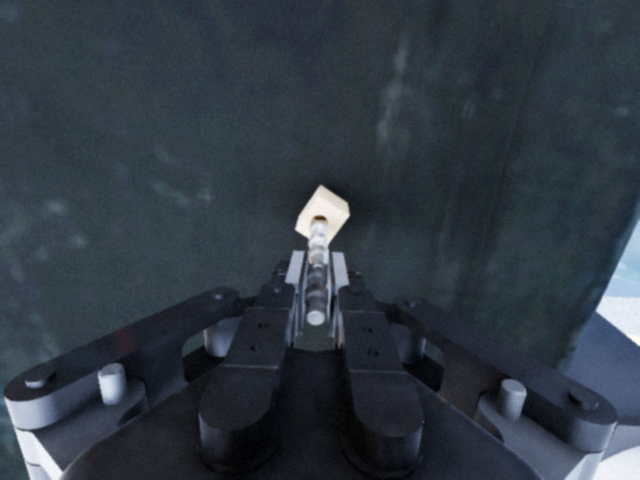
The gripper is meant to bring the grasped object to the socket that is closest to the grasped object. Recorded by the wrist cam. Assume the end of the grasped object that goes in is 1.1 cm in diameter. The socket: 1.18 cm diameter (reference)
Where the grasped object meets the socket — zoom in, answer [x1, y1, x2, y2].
[270, 180, 370, 280]
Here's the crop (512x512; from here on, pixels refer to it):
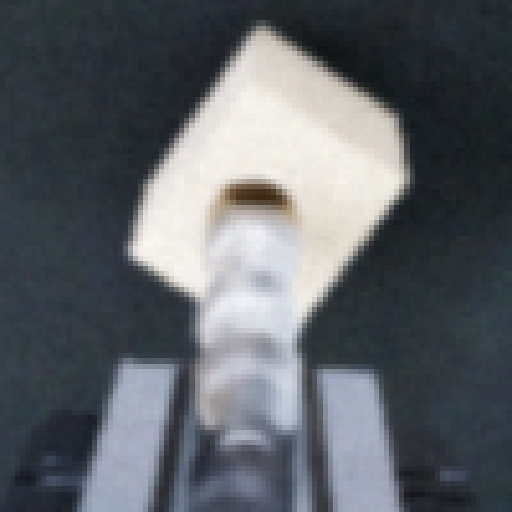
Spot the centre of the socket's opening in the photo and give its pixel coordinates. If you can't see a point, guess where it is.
(253, 227)
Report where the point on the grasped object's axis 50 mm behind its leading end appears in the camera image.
(241, 492)
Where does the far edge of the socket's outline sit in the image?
(248, 273)
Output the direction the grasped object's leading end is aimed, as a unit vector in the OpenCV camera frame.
[0.02, -0.48, 0.88]
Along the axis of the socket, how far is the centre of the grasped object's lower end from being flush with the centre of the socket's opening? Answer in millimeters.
4.6 mm
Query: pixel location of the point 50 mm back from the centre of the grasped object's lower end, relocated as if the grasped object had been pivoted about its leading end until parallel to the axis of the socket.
(230, 441)
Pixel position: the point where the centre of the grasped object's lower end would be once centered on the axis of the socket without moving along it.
(251, 241)
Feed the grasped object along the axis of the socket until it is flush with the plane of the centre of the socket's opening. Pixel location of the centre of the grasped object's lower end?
(253, 231)
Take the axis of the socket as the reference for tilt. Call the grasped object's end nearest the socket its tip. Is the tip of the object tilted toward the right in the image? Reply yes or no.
no
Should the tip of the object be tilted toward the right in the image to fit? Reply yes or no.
yes
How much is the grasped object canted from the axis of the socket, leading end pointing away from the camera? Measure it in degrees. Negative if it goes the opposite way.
-6
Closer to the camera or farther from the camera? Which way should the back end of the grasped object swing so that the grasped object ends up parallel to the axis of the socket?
Closer
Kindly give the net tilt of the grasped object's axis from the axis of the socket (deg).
6°
